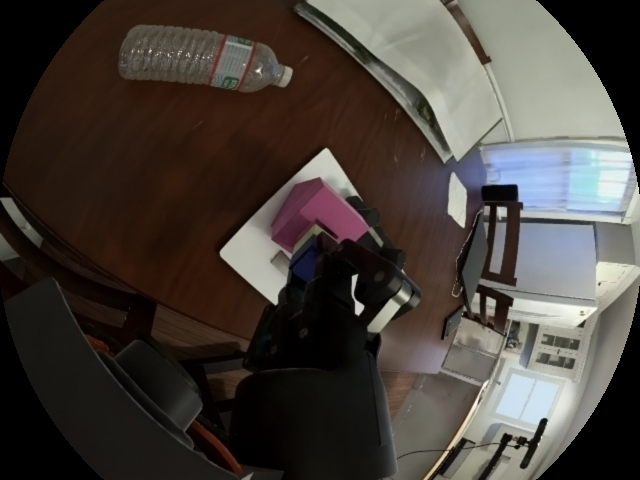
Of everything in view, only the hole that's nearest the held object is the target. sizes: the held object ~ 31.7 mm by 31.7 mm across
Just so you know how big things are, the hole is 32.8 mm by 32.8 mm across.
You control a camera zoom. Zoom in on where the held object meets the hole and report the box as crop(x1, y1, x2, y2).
crop(280, 190, 380, 290)
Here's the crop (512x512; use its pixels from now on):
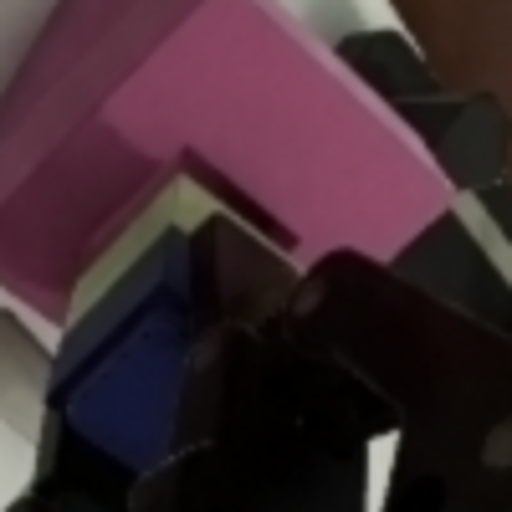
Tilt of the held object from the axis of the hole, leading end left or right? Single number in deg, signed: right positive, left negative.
10
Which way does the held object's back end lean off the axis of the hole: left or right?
Left
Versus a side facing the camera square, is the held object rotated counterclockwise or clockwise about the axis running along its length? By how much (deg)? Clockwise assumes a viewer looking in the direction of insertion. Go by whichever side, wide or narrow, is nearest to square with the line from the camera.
33 degrees clockwise
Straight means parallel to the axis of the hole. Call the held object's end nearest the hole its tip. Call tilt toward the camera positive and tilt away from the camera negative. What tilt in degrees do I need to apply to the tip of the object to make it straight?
+3°
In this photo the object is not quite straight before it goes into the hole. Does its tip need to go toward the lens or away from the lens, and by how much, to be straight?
Toward the lens, 3°
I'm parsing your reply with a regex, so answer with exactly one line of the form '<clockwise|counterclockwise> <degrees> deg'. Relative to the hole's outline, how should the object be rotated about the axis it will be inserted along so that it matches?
clockwise 4 deg
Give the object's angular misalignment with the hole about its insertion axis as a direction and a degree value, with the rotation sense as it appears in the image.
anticlockwise 4 deg
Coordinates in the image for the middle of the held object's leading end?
(192, 277)
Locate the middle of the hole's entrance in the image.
(188, 249)
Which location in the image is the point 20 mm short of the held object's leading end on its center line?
(184, 335)
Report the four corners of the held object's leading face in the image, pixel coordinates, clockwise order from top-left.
(181, 170), (309, 272), (201, 373), (76, 282)
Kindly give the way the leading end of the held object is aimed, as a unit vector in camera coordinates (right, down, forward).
[0.06, -0.49, 0.87]
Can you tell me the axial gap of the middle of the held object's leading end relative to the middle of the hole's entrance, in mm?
10
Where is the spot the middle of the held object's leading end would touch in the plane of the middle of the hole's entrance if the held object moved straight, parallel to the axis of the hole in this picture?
(186, 250)
